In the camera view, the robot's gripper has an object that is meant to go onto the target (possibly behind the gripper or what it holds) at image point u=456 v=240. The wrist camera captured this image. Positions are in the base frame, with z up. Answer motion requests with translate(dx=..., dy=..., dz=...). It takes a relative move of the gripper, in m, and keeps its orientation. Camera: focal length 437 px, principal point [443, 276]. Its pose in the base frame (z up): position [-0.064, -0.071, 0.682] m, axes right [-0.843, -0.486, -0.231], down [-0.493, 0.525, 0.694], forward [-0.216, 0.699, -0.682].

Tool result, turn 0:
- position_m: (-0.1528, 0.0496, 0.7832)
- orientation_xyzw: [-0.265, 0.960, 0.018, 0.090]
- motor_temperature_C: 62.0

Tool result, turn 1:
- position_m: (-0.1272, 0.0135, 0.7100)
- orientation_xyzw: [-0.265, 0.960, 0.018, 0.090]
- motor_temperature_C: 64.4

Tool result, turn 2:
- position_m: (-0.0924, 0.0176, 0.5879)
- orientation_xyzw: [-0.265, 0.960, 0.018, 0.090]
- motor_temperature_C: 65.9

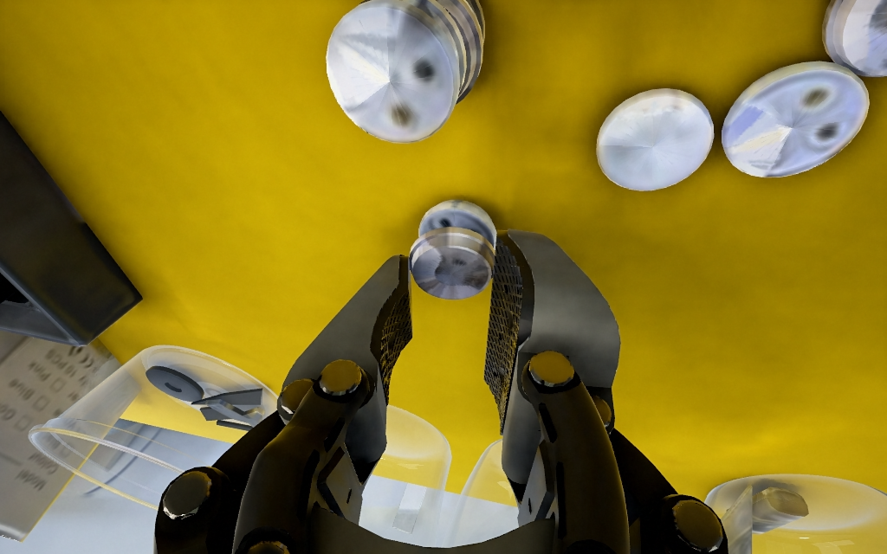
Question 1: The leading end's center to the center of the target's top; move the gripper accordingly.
translate(dx=-0.0006, dy=0.0041, dz=-0.0127)

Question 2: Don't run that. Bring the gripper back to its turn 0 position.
translate(dx=-0.0604, dy=0.0320, dz=0.1953)

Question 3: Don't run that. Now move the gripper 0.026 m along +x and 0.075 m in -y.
translate(dx=0.0260, dy=-0.0750, dz=0.0000)
